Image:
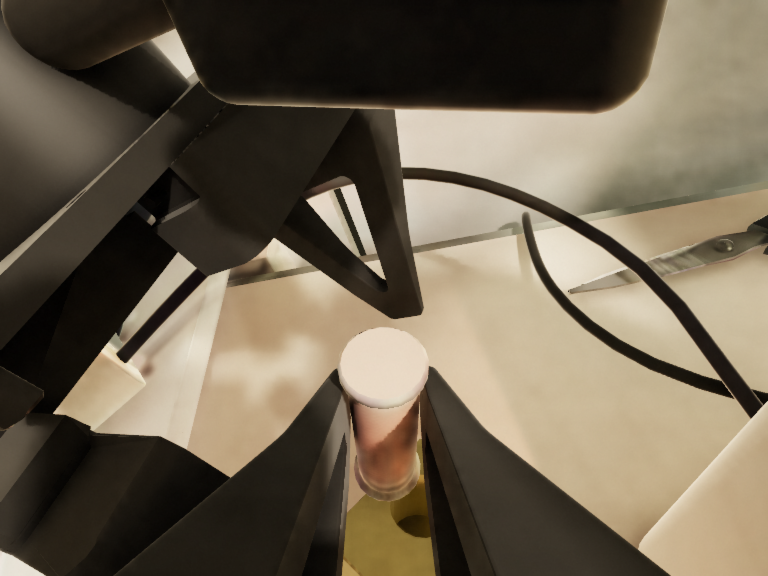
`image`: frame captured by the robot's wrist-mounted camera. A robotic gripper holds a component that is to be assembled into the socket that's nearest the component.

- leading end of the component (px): (387, 468)
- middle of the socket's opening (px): (422, 504)
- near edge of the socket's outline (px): (421, 537)
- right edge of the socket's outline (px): (455, 506)
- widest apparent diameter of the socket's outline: 67 px
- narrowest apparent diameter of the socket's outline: 62 px
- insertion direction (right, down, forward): [0.00, 0.78, 0.62]
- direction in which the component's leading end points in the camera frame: [0.02, 0.67, 0.74]
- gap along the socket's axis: 24.9 mm
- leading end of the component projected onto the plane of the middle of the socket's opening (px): (387, 513)
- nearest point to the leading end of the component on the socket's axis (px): (426, 459)
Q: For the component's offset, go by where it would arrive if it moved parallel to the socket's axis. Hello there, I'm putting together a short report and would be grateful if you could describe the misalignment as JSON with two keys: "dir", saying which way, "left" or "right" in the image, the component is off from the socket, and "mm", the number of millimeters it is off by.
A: {"dir": "left", "mm": 10.7}
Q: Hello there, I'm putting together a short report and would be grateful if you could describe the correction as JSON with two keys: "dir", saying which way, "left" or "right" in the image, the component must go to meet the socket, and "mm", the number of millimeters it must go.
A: {"dir": "right", "mm": 10.7}
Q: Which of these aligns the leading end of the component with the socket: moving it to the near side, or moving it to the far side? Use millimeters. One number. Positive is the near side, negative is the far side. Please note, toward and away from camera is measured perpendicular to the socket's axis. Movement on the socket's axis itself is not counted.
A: -3.6
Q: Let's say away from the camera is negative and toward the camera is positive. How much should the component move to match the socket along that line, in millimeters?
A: -3.6 mm
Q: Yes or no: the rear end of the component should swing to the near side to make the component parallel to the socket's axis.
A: no
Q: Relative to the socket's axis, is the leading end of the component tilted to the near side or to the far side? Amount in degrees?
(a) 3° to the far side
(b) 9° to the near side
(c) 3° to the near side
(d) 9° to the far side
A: d
